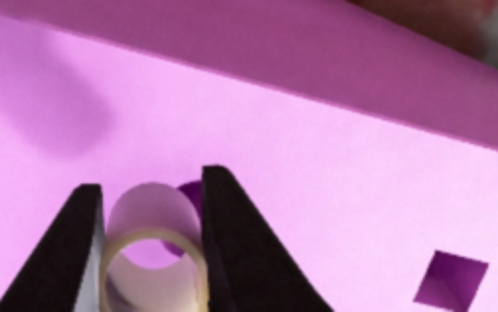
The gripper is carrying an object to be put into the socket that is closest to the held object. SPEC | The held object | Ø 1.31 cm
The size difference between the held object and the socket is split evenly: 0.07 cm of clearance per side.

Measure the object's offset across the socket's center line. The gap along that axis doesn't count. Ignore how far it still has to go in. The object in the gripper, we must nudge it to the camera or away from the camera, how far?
Away from the camera, 9.6 mm.
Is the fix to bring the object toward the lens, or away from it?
Away from the lens, 9.6 mm.
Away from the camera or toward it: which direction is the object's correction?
Away from the camera.
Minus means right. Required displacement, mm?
-7.1 mm
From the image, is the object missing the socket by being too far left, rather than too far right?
Yes
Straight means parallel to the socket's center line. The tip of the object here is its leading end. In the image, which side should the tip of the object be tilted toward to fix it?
Left
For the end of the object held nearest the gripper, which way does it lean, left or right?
left
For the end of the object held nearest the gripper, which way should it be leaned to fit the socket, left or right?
right
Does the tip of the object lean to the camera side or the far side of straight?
It leans to the far side, by 20°.
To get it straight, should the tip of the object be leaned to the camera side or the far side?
Lean it 20° to the camera side.
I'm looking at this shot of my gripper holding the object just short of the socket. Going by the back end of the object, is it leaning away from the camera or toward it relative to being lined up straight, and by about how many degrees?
Toward the camera, 20°
